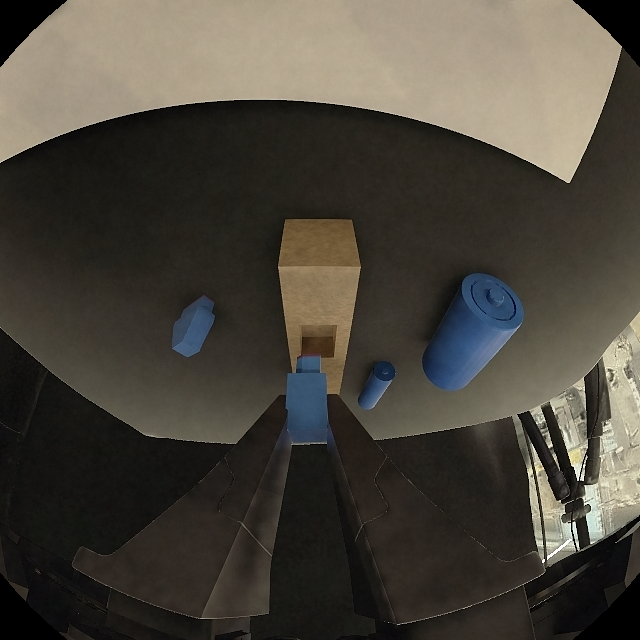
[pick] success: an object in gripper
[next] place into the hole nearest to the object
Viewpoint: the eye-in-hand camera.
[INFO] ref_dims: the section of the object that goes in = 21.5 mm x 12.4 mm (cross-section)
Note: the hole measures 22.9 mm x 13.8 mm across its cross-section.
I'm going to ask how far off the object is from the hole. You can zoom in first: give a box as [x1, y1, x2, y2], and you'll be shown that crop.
[210, 310, 380, 480]
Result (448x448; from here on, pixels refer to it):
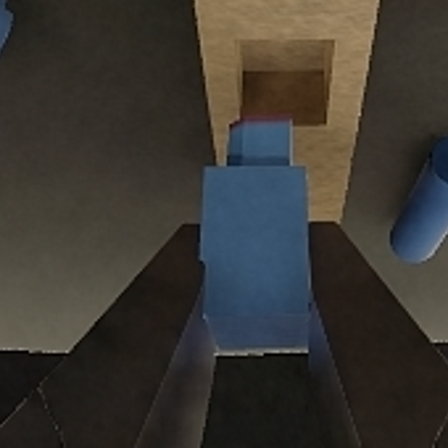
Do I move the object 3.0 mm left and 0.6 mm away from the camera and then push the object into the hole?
No. That move goes the wrong way. Tilt the object's back end 2.7° towards the camera, pivoting on its leading end. Turn it 2.9° clockwise, as seen from its back end. Shift the object 3.0 mm right and 0.6 mm away from the camera. Then guide it straight in.
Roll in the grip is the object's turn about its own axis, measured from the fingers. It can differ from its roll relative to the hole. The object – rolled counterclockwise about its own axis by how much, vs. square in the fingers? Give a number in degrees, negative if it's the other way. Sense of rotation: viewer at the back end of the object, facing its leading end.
2.0
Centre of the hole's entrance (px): (283,86)
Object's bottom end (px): (262,143)
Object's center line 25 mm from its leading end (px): (260,320)
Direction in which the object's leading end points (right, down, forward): [-0.01, -0.81, 0.58]
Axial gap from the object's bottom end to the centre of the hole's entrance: 10.1 mm
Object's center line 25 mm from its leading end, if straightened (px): (262,317)
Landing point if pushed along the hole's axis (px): (263,83)
